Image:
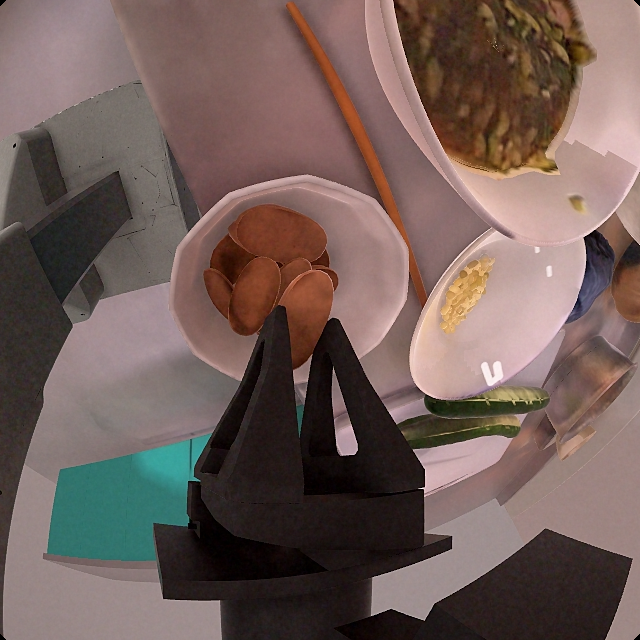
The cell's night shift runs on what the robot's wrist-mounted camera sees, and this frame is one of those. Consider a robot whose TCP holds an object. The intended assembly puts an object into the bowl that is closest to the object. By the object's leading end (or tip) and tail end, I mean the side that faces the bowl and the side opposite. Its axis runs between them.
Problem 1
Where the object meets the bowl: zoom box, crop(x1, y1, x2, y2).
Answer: crop(120, 60, 510, 450)
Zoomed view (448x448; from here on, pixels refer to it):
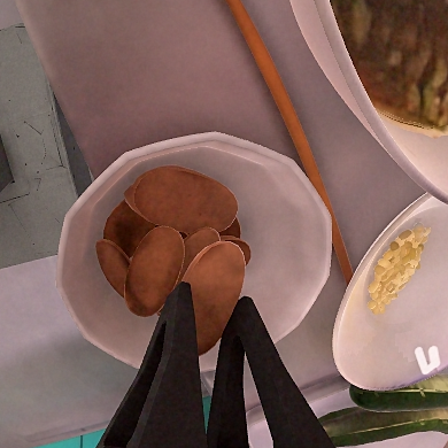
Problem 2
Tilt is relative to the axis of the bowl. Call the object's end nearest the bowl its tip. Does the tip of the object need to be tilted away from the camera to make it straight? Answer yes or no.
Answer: no
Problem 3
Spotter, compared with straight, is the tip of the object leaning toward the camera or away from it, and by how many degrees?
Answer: Away from the camera, 10°
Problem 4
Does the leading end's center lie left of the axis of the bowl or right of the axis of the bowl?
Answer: Left
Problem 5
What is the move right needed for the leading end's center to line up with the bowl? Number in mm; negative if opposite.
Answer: +1.7
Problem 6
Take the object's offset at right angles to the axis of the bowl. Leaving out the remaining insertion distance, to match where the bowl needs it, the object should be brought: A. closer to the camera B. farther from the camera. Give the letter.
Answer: A
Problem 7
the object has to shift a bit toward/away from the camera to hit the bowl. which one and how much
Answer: toward, 6.7 mm
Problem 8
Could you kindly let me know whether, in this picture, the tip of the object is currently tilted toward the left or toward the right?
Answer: The tip is tilted toward the left.
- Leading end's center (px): (203, 302)
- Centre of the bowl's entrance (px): (201, 280)
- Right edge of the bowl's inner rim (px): (329, 245)
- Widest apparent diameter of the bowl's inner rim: 272 px
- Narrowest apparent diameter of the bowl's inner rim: 223 px
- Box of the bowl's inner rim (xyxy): [62, 140, 326, 371]
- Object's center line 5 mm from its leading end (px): (206, 308)
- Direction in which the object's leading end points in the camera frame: [-0.31, -0.43, 0.85]
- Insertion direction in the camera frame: [-0.23, -0.61, 0.76]
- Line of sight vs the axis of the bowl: 36°
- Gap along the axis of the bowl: 5.7 mm
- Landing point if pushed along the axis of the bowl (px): (201, 293)
